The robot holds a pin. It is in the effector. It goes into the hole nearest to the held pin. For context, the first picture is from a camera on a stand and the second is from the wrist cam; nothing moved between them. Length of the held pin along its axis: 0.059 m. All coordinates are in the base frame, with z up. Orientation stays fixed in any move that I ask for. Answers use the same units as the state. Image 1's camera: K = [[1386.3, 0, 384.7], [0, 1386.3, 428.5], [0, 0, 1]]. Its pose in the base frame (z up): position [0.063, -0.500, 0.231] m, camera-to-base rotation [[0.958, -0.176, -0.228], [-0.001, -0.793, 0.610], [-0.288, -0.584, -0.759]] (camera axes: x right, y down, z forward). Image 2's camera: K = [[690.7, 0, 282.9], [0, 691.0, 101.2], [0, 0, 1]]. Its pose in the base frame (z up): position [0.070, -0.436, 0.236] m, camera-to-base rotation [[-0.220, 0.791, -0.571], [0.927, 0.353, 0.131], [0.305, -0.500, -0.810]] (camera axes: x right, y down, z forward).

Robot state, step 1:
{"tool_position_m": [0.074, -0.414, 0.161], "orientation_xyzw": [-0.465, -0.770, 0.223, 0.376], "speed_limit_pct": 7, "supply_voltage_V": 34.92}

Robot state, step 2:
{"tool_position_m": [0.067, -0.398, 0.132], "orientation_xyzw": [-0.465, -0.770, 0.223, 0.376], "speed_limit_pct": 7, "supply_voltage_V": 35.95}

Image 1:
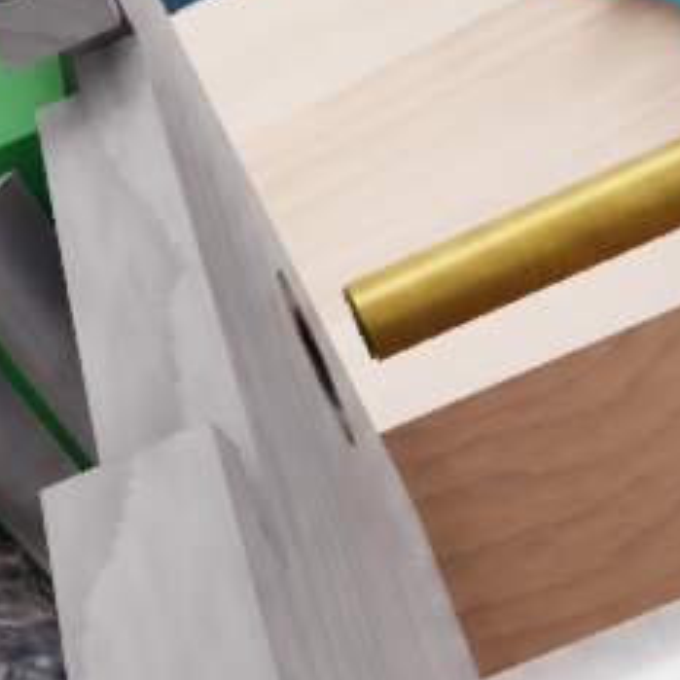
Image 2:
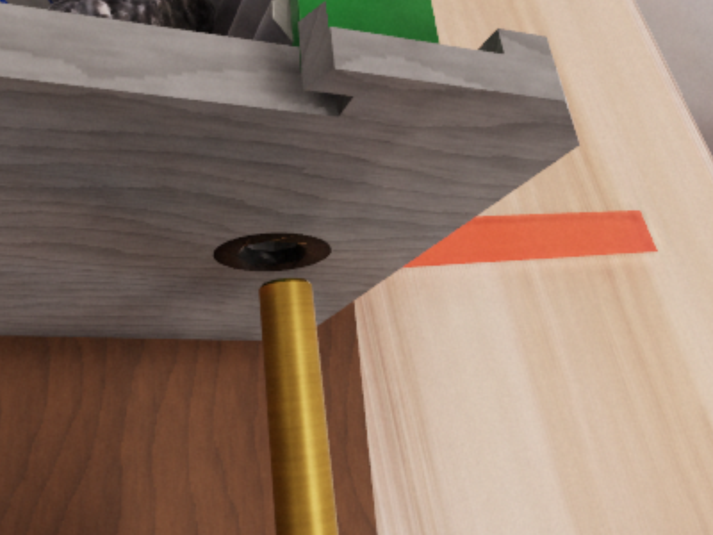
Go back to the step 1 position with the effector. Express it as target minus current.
[0.007, -0.016, 0.029]
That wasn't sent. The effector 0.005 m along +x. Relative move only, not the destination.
[0.005, 0.000, 0.000]
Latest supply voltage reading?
35.95 V
